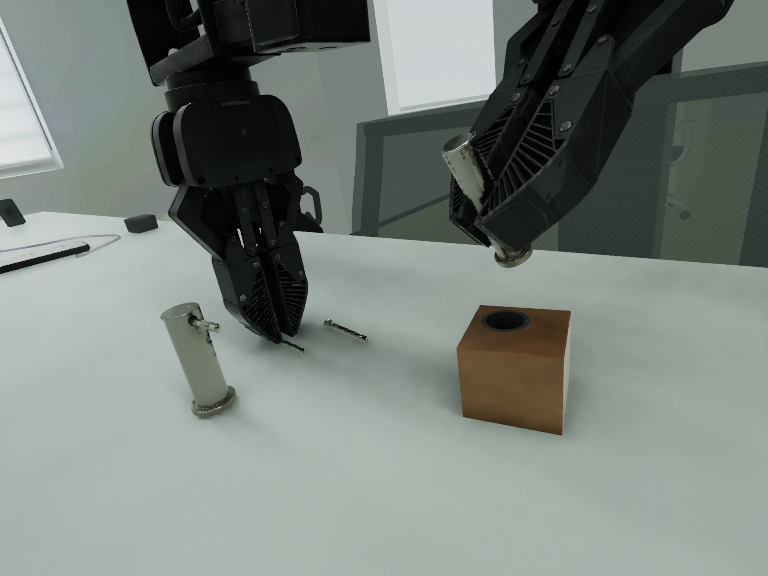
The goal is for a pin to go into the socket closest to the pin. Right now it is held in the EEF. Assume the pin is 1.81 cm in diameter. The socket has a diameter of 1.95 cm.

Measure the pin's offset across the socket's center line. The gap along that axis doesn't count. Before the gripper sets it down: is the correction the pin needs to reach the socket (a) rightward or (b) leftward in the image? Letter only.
b

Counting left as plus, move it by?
5.7 mm

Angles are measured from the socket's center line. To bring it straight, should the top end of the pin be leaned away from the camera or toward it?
Lean it 20 degrees away from the camera.

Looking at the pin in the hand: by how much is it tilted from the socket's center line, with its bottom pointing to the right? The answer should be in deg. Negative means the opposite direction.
20

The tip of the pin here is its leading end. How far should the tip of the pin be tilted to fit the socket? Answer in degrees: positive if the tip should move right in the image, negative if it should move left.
-20°

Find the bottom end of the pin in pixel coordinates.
(514, 255)

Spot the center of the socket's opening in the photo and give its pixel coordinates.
(505, 320)

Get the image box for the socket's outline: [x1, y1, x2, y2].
[485, 311, 524, 329]

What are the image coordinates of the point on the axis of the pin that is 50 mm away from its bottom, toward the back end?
(470, 170)

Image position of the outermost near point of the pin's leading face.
(517, 266)

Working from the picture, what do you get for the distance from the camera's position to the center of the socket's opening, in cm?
22.4 cm

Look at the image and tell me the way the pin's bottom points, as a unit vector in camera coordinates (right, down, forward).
[0.53, 0.67, 0.52]

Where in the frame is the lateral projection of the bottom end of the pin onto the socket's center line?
(502, 255)

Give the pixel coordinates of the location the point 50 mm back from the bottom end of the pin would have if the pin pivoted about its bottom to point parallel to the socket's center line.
(511, 146)

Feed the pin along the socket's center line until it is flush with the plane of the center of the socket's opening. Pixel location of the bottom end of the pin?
(516, 320)

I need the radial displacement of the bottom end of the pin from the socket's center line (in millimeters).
5.7 mm
